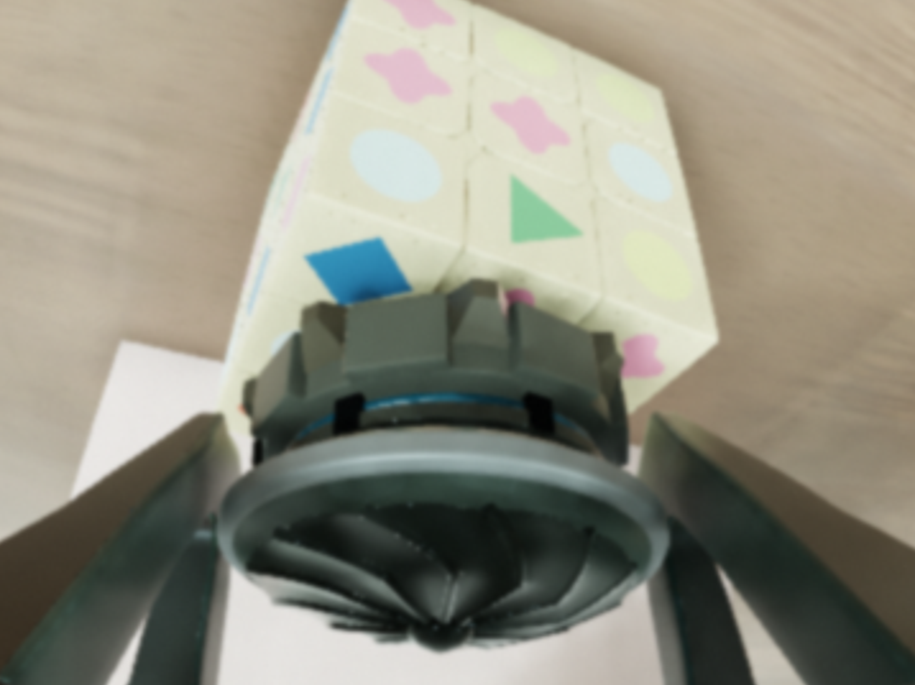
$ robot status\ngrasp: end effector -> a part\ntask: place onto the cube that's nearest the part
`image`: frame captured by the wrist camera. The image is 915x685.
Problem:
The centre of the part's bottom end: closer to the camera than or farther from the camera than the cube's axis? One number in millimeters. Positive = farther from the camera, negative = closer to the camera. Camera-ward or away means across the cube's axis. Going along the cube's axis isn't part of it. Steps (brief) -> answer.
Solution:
Leading end at [439, 401], cube at [438, 391]
Gap along the axis ≈ 5.8 mm
Pushed straight on, it lands at [441, 365]
Its miss has a component of 27.0 px closer to the camera
Scale that way ≈ 4.06 px/mm
Offset = 27.0 / 4.06 = 6.7 mm
Final answer: -6.7
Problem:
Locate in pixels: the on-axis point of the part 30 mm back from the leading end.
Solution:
[443, 627]
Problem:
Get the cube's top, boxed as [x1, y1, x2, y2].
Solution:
[207, 193, 723, 506]
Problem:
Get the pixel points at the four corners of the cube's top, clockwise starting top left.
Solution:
[305, 193], [723, 342], [516, 506], [207, 428]
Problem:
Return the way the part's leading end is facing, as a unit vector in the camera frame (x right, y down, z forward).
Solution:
[-0.01, -0.81, 0.59]
